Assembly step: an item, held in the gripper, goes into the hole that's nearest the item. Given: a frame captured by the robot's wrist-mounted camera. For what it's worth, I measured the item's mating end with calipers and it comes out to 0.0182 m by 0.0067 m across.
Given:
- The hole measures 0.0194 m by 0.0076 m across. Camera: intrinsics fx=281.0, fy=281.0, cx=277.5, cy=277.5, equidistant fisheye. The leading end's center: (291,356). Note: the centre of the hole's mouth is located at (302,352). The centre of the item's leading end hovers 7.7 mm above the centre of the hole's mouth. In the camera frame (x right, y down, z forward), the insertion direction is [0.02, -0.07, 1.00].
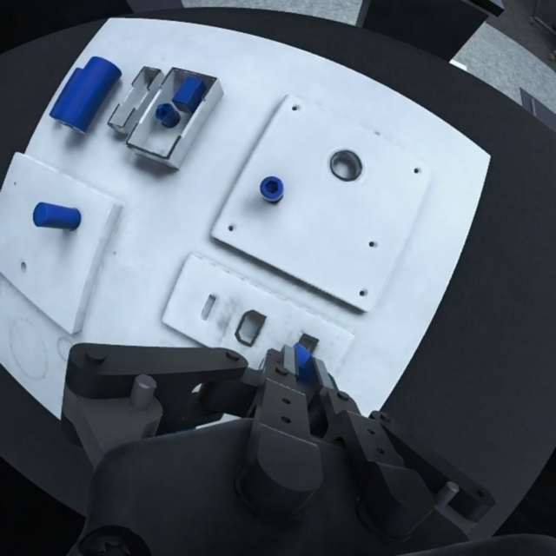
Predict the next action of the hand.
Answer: Twist the item 12 degrees counterclockwise, as seen from its tail end. Shift the item 7 mm right and 1 mm away from the camera. Then slide it straight in.
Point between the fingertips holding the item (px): (294,373)
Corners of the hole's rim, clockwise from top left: (304,337), (315,342), (300,368), (290,363)
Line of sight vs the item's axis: 19 degrees
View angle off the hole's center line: 20 degrees
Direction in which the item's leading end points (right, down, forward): [0.02, -0.05, 1.00]
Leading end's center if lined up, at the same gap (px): (303,357)
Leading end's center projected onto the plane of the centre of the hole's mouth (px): (291,352)
